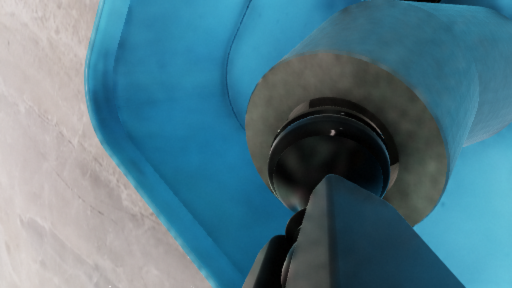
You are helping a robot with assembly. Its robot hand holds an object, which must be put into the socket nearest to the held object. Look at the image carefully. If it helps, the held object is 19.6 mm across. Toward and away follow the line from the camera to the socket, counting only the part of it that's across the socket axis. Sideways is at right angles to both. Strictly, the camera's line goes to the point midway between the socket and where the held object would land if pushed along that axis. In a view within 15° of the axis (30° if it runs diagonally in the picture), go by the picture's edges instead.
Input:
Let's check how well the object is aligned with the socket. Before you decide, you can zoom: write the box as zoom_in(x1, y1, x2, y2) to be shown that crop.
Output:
zoom_in(220, 0, 430, 210)
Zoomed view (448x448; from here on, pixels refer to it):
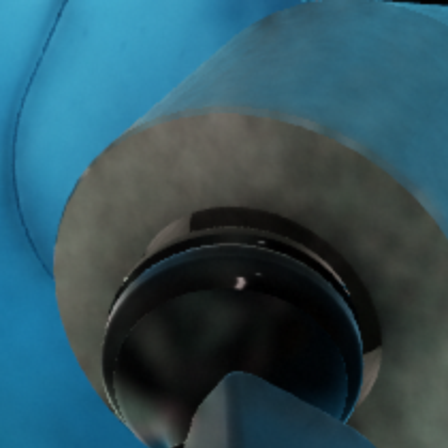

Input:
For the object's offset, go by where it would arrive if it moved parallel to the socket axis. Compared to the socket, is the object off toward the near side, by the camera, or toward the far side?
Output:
Toward the near side, 1.2 mm.

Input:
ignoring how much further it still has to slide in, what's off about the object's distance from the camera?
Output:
it's too close

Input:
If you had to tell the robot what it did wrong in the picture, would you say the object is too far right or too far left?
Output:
I'd say it's too far left.

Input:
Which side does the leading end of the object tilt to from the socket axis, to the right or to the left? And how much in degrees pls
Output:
Left, 17.5 degrees

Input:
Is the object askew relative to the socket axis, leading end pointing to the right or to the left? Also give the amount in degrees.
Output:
Left, 17.5 degrees
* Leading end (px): (232, 330)
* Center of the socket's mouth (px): (251, 325)
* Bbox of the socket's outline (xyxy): [133, 207, 382, 435]
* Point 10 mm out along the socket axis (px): (204, 391)
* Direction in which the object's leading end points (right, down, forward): [0.14, -0.54, 0.83]
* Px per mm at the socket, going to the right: 12.4
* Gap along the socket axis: 3.5 mm
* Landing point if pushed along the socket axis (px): (248, 309)
